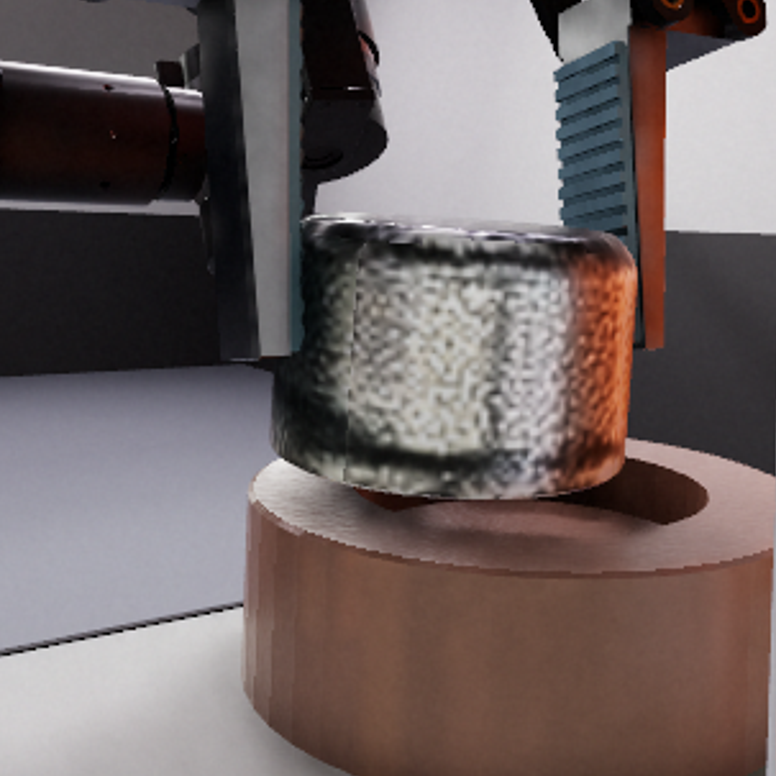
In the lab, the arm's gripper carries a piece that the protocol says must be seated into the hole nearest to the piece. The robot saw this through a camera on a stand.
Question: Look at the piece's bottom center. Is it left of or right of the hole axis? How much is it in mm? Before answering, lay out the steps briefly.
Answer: Bottom at [447, 446], hole at [529, 481]
Gap along the axis ≈ 6.2 mm
Pushed straight in, it lands at [446, 480]
Its miss has a component of 82.8 px left
Scale that way ≈ 5.46 px/mm
Offset = 82.8 / 5.46 = 15.2 mm
Answer: left, 15.2 mm

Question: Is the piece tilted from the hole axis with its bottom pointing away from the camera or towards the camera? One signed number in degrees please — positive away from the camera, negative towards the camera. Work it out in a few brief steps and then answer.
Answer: If it were straight, the piece would be seen about 78° from end-on
It's seen about 76° from end-on
Its back end leans 78 - 76 = 2° towards the camera, so its bottom points away from the camera
Answer: 2

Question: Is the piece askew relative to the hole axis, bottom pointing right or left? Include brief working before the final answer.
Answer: Bottom at [447, 446]
30 mm back along its center line: [458, 283]
If it were straight, that would be at [453, 282]
The difference has a component of 5.4 px right
At about 5.48 px/mm, that's 5.4 / 5.48 = 1.0 mm
Its back end leans asin(1.0 / 30) = 2° that way, so its bottom points left
Answer: left
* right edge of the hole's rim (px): [705, 489]
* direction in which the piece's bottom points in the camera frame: [-0.07, 1.00, 0.03]
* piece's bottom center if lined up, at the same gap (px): [530, 448]
